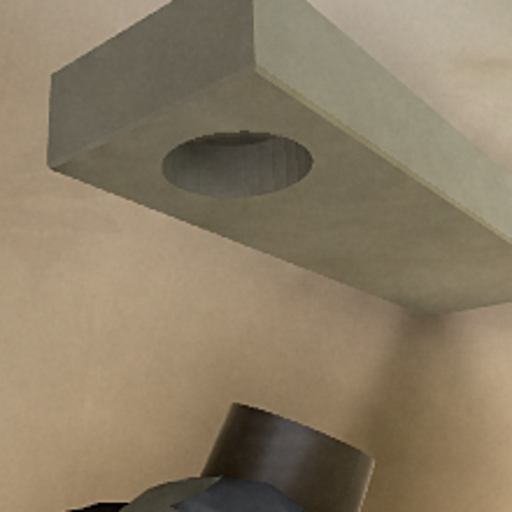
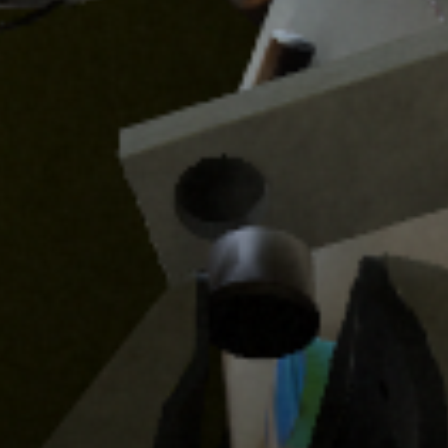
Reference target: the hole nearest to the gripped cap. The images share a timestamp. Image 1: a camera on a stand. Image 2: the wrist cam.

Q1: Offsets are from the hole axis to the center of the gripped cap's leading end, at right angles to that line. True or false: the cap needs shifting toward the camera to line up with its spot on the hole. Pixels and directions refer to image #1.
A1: True

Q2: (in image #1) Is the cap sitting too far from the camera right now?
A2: Yes

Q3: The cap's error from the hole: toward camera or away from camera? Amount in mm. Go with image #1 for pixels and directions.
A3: Away from camera, 1.9 mm.

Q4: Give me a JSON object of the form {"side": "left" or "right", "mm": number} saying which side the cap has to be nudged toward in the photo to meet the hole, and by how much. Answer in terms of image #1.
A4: {"side": "left", "mm": 5.4}

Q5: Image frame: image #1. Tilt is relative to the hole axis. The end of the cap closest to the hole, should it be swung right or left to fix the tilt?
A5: It should be swung left.

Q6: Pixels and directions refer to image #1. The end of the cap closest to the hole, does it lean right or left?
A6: It leans right.
